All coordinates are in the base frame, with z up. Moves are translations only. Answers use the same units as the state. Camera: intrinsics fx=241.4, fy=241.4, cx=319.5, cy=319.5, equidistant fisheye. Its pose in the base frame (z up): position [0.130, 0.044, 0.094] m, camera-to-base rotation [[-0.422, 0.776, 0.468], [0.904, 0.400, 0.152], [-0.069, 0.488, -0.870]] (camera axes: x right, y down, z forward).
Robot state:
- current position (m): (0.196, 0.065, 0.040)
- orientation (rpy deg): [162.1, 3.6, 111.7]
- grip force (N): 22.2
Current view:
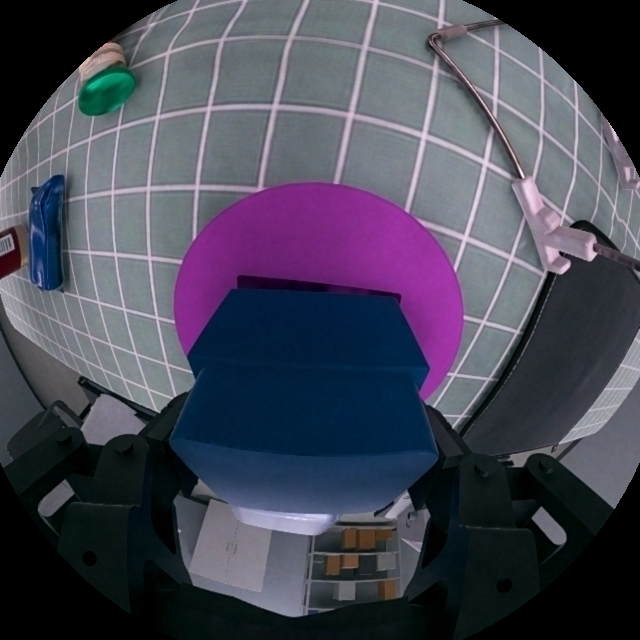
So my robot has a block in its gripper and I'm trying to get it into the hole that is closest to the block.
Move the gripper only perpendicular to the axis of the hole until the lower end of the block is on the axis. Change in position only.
(0.001, 0.001, 0.000)
